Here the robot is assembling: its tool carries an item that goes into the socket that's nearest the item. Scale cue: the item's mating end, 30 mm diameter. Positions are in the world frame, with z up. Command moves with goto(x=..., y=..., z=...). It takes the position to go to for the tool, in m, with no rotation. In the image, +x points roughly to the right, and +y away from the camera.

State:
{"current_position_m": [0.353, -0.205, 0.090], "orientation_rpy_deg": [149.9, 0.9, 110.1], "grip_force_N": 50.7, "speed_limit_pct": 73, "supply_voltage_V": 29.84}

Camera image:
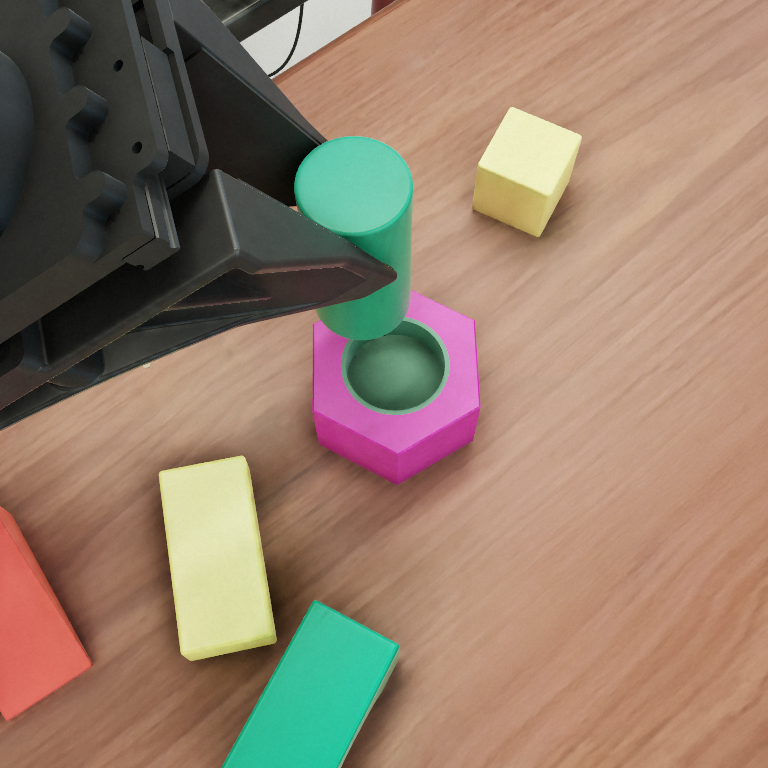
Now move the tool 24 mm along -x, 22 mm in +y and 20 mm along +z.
goto(x=0.329, y=-0.183, z=0.110)

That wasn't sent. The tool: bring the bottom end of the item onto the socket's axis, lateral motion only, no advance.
goto(x=0.364, y=-0.216, z=0.090)
